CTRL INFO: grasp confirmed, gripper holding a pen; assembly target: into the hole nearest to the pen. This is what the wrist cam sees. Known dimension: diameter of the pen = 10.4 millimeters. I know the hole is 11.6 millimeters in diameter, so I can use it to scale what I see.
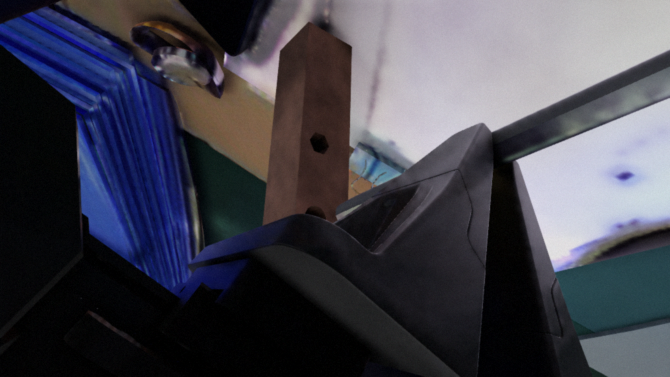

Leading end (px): (343,215)
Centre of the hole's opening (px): (315,218)
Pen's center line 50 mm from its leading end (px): (439,174)
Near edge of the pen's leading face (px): (334,218)
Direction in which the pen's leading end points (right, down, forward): [-0.58, 0.31, 0.75]
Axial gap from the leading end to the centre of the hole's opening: 18 mm
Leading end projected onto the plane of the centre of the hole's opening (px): (318,222)
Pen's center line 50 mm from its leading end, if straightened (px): (444,186)

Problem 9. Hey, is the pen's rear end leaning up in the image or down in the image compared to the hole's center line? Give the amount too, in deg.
Up, 5°

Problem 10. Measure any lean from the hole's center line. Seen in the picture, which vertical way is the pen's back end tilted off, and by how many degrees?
Up, 5°

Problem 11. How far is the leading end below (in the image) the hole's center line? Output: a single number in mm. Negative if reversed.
2

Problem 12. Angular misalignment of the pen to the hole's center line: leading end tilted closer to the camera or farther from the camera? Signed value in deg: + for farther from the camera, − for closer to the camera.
1

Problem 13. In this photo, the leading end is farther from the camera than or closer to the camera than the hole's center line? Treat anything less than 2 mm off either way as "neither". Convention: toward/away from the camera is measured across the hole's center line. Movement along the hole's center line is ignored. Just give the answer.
neither

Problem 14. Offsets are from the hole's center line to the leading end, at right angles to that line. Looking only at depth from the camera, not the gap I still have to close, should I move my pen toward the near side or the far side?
Toward the near side.
